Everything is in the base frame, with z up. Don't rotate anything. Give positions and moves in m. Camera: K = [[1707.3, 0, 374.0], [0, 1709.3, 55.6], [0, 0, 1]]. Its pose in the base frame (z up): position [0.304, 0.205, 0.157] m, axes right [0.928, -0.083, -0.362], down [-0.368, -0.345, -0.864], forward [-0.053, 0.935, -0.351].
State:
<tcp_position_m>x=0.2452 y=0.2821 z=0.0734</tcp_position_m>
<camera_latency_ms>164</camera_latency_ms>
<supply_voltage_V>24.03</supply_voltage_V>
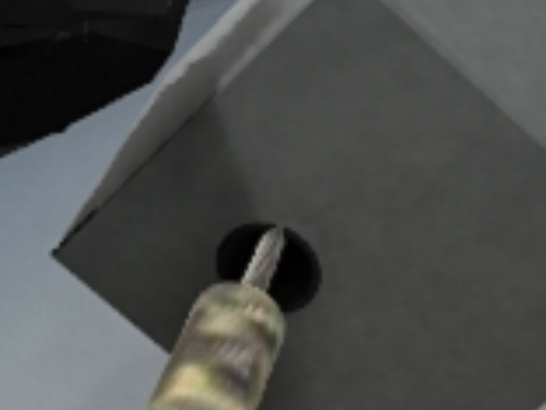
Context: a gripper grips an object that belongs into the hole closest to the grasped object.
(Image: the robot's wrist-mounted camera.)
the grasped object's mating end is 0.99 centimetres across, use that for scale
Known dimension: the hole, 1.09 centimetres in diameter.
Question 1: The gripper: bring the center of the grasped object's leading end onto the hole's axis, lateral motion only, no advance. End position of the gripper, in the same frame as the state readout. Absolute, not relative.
x=0.2397 y=0.2837 z=0.0661
